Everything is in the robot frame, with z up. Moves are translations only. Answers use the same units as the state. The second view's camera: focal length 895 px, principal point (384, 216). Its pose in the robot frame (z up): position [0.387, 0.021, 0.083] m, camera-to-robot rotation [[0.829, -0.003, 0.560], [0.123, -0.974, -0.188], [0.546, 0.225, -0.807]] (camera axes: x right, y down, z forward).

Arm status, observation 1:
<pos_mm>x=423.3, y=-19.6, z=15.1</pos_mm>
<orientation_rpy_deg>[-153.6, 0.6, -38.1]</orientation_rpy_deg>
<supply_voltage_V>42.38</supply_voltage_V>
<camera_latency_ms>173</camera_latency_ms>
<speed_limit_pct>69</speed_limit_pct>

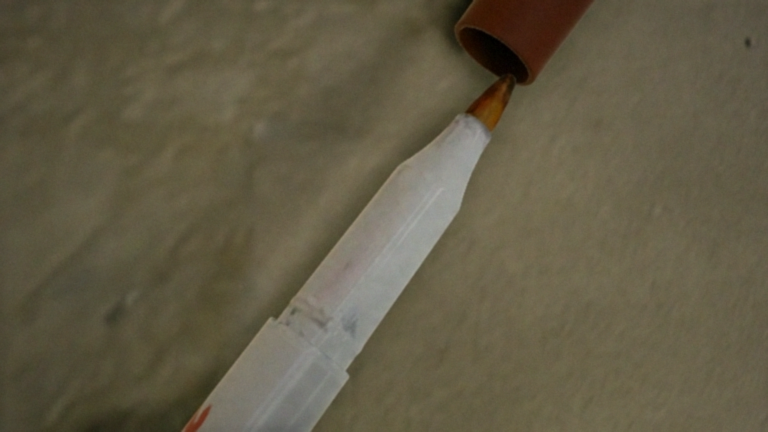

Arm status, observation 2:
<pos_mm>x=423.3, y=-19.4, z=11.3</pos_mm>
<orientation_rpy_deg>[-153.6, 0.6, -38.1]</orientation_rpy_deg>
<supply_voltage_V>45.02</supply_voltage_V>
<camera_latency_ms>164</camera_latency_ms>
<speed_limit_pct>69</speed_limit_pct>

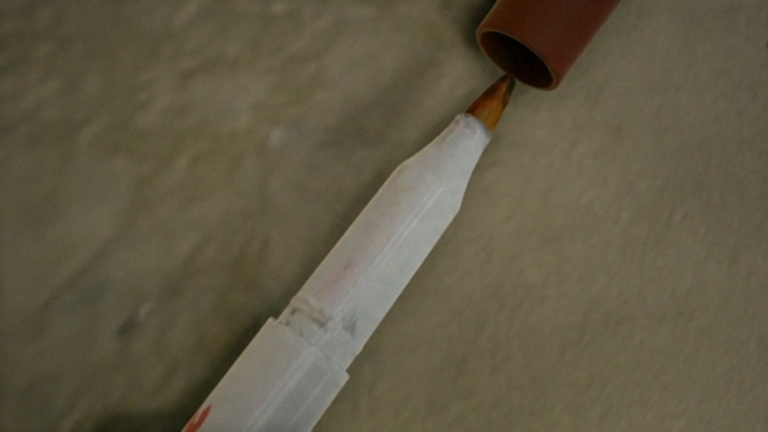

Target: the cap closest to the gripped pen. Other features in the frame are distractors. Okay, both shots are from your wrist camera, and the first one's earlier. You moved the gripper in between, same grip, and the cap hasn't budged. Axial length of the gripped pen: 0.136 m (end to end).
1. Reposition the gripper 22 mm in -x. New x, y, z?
x=401.3, y=-19.4, z=11.3

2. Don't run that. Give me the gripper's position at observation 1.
x=423.3, y=-19.6, z=15.1

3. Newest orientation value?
[-153.6, 0.6, -38.1]
